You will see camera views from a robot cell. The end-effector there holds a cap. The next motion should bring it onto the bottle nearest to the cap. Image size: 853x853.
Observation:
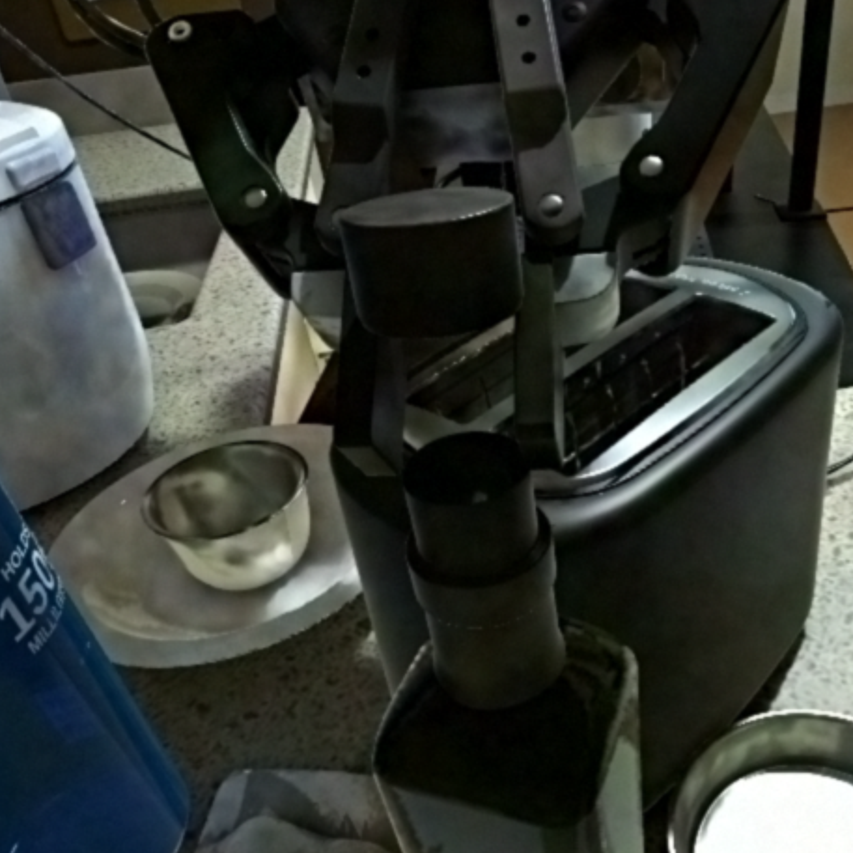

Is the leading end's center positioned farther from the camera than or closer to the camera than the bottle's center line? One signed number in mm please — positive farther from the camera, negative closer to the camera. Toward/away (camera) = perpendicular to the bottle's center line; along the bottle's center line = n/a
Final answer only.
12.0
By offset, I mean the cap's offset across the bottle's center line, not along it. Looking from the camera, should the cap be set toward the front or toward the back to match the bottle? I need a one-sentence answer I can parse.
It should be set toward the front.
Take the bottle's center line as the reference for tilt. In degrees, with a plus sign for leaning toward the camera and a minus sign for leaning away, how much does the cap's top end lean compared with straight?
-7°
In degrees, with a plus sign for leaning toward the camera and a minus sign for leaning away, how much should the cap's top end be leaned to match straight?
+7°
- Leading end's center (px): (442, 312)
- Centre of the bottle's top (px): (465, 465)
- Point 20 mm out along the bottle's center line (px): (448, 373)
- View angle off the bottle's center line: 55°
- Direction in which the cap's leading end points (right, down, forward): [0.09, 0.85, 0.51]
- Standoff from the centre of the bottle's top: 26.1 mm
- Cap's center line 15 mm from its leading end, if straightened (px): (428, 231)
